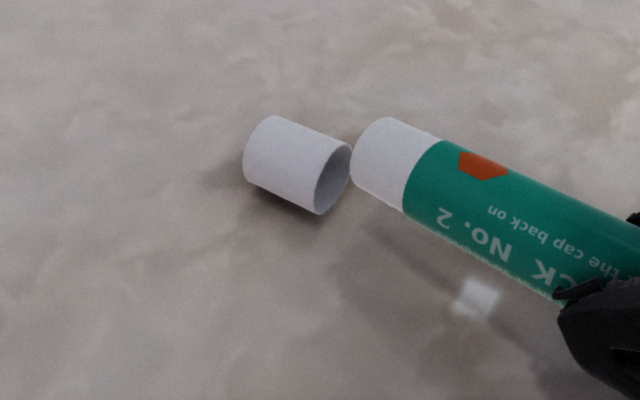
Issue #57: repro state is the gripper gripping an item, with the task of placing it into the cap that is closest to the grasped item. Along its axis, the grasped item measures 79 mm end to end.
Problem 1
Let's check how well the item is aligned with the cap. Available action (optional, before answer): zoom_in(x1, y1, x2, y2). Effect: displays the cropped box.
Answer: zoom_in(220, 0, 610, 390)
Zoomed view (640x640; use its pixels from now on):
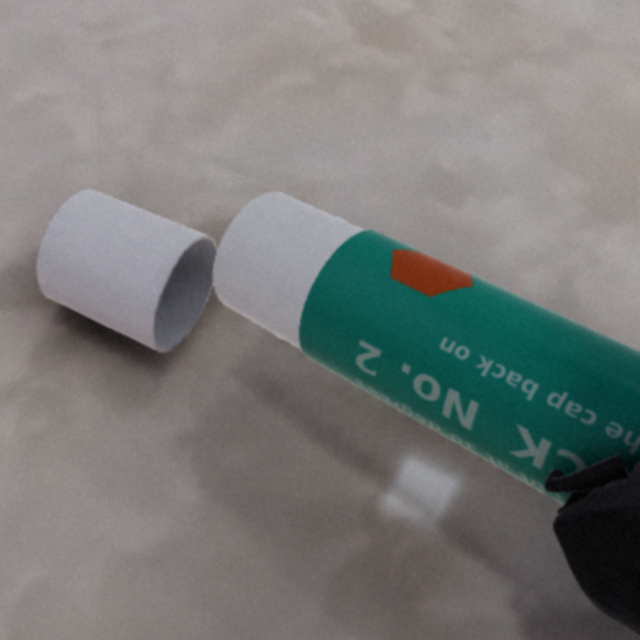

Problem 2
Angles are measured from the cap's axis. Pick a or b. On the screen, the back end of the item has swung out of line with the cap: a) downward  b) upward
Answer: a

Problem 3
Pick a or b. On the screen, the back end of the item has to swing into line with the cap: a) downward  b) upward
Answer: b

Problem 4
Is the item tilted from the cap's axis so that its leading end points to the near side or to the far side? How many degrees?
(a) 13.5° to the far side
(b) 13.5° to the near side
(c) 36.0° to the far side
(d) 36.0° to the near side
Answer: a

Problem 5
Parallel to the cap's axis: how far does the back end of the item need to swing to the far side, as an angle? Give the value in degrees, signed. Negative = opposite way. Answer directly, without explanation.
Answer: 13.5

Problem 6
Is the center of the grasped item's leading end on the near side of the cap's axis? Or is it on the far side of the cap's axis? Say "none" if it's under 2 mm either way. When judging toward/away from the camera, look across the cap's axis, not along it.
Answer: near side

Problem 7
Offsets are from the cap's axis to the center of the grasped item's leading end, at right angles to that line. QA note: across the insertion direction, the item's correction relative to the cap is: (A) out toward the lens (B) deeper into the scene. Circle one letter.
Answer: B
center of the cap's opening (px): [186, 294]
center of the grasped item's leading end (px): [254, 249]
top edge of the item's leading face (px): [283, 193]
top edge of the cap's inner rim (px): [209, 239]
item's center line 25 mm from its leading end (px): [401, 325]
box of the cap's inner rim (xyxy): [154, 238, 215, 349]
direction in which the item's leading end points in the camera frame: [-0.70, -0.43, 0.57]
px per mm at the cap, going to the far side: 2.4
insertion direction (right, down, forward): [-0.84, -0.39, 0.37]
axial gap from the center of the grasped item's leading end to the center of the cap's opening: 1.0 cm
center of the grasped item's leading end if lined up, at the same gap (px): [240, 318]
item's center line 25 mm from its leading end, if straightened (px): [419, 317]
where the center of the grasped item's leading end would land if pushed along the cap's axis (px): [196, 226]
